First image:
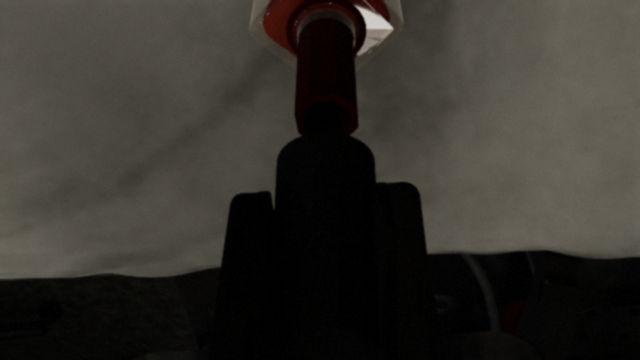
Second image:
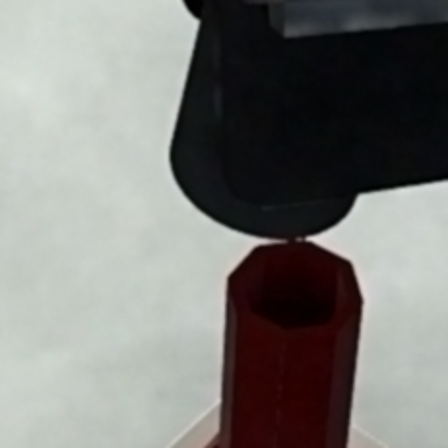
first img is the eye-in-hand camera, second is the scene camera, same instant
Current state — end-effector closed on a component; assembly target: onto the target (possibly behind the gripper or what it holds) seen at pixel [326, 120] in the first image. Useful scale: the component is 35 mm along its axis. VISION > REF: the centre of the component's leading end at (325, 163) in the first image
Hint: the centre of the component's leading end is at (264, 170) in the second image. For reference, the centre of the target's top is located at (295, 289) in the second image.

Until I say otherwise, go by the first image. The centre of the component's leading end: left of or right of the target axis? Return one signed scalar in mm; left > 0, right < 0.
0.2
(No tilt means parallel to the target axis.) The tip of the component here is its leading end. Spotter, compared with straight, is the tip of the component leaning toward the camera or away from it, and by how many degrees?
Toward the camera, 9°
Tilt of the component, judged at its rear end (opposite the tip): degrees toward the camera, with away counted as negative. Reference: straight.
-9°
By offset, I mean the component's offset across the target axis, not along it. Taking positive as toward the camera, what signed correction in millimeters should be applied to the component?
-3.6 mm
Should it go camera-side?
No.
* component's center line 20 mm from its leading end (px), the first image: (326, 264)
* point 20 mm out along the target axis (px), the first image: (327, 193)
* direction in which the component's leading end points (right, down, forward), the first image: [0.00, -0.80, 0.60]
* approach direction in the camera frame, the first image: [0.00, -0.69, 0.72]
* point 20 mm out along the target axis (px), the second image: (307, 135)
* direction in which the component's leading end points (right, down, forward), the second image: [-0.24, 0.61, 0.76]
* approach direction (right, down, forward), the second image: [-0.09, 0.61, 0.79]
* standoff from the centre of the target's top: 16.1 mm
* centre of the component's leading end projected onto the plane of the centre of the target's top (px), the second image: (256, 292)
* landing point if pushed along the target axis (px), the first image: (325, 105)
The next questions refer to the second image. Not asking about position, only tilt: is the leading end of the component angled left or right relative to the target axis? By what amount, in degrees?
9° left
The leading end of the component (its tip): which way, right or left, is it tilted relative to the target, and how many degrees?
Left, 9°
